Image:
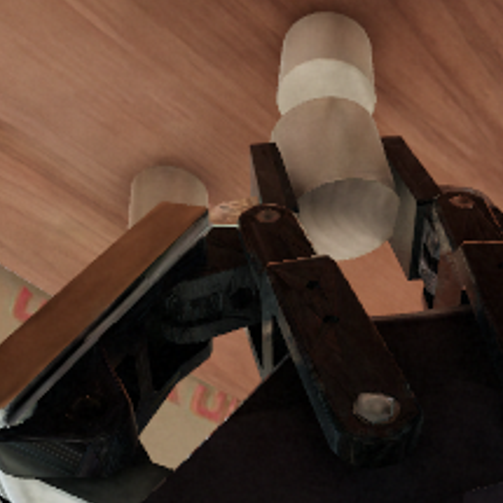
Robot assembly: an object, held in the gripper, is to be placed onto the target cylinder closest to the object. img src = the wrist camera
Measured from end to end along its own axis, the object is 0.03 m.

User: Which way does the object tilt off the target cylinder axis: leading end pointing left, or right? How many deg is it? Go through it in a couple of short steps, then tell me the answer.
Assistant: Leading end at (323, 139)
20 mm back along its center line: (337, 191)
If it were straight, that would be at (322, 190)
The difference has a component of 14.9 px right
At about 4.1 px/mm, that's 14.9 / 4.1 = 3.6 mm
Its rear end leans asin(3.6 / 20) = 10° that way, so its leading end points left
Answer: Left, 10°
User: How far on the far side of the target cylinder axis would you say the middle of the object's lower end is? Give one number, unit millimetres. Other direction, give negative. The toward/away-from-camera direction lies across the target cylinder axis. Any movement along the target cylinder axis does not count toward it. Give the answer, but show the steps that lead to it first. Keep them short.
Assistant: Leading end at (323, 139), target cylinder at (326, 101)
Gap along the axis ≈ 19.9 mm
Pushed straight on, it lands at (324, 96)
Its miss has a component of 5.3 px to the near side
Scale that way ≈ 2.81 px/mm
Offset = 5.3 / 2.81 = 1.9 mm
Answer: -1.9
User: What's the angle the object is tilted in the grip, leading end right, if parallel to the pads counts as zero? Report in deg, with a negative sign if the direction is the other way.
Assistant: 0
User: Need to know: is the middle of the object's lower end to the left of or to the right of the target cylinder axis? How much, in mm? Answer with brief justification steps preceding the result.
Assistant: Leading end at (323, 139), target cylinder at (326, 101)
Gap along the axis ≈ 19.9 mm
Pushed straight on, it lands at (324, 96)
Its miss has a component of 1.9 px left
Scale that way ≈ 3.45 px/mm
Offset = 1.9 / 3.45 = 0.6 mm
Answer: Left, 0.6 mm
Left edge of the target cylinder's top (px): (276, 100)
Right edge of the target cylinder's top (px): (376, 102)
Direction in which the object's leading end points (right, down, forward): [-0.09, -0.70, 0.71]
